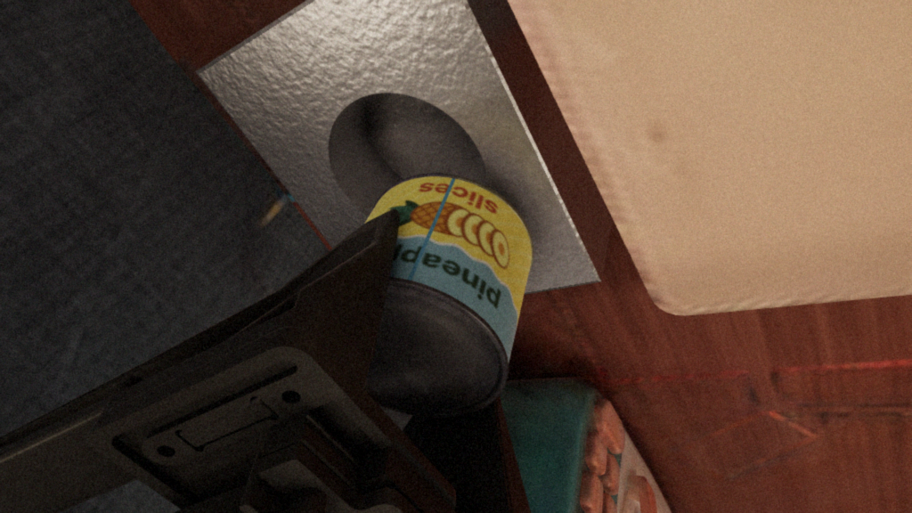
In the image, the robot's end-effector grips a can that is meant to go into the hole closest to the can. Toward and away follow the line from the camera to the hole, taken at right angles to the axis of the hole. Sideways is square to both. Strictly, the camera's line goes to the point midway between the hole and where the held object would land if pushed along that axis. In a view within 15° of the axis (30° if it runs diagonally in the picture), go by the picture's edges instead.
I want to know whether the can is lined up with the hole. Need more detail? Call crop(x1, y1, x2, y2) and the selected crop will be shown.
crop(220, 0, 680, 460)
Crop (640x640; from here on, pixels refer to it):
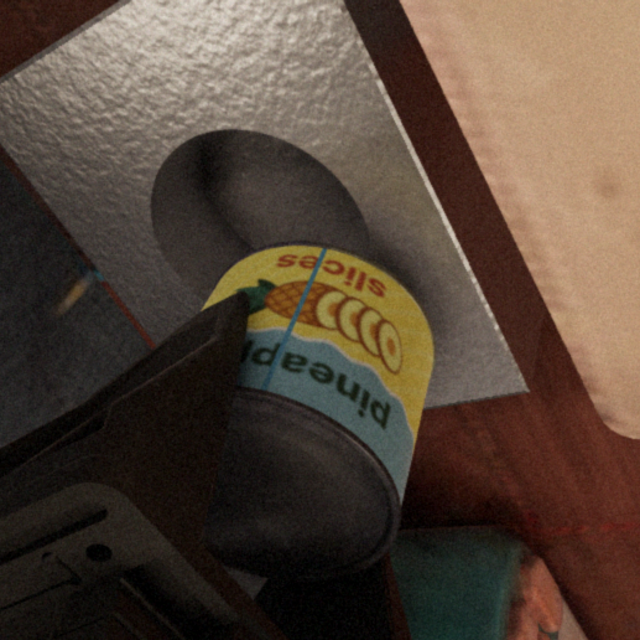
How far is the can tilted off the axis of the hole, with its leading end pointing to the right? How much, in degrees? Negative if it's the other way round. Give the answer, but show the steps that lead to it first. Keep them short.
Leading end at (319,340)
50 mm back along its center line: (266,478)
If it were straight, that would be at (251,477)
The difference has a component of 13.0 px to the right
At about 4.34 px/mm, that's 13.0 / 4.34 = 3.0 mm
Its rear end leans asin(3.0 / 50) = 3° that way, so its leading end points to the left
Answer: -3
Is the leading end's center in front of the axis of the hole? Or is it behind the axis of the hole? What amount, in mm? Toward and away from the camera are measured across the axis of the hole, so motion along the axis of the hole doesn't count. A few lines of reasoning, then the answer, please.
Leading end at (319,340), hole at (257,241)
Gap along the axis ≈ 13.6 mm
Pushed straight in, it lands at (334,310)
Its miss has a component of 20.3 px away from the viewer
Scale that way ≈ 2.66 px/mm
Offset = 20.3 / 2.66 = 7.6 mm
Answer: 7.6 mm behind
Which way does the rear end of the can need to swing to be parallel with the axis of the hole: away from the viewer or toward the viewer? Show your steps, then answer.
If it were straight, the can would be seen about 45° from end-on
It's seen about 42° from end-on
Its rear end leans 45 - 42 = 3° toward the viewer, so its leading end points away from the viewer
Answer: away
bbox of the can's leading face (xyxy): [208, 239, 436, 422]
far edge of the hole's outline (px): (221,314)
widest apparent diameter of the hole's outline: 240 px
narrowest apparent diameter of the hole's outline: 180 px
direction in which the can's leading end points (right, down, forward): [0.23, -0.65, 0.73]
